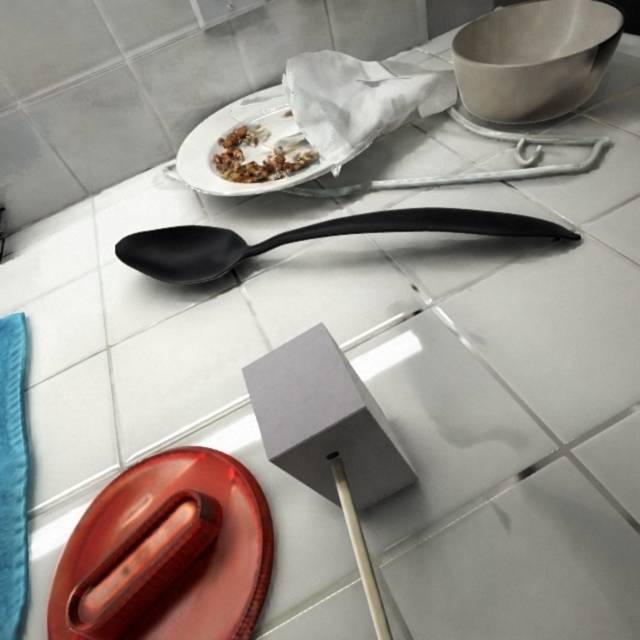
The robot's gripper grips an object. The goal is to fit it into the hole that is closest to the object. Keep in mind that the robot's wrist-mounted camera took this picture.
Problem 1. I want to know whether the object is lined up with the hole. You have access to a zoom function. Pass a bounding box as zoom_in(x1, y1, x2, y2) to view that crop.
zoom_in(280, 420, 420, 560)
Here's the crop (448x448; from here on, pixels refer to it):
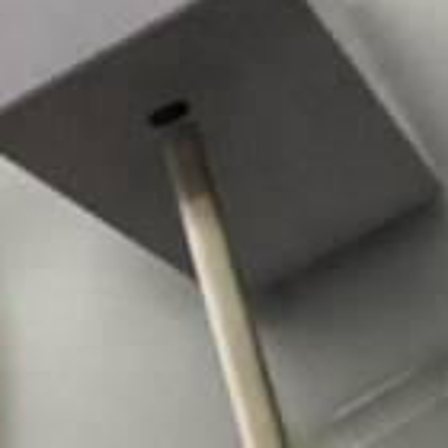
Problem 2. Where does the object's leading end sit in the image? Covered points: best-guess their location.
(179, 131)
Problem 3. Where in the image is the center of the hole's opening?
(169, 114)
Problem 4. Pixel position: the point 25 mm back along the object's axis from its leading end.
(243, 362)
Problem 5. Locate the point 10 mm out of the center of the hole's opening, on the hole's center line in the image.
(201, 193)
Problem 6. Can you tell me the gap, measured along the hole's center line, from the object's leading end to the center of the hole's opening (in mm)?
3.5 mm
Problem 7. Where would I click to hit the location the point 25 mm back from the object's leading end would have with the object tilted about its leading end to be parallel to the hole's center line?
(270, 352)
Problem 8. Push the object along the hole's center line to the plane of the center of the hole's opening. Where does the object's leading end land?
(167, 103)
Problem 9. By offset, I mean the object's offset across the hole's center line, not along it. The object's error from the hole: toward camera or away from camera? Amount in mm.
Toward camera, 2.7 mm.
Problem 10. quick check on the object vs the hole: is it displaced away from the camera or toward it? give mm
toward the camera, 2.7 mm
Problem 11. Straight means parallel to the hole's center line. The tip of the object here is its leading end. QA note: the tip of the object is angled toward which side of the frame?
Right
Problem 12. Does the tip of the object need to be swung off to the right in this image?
No.
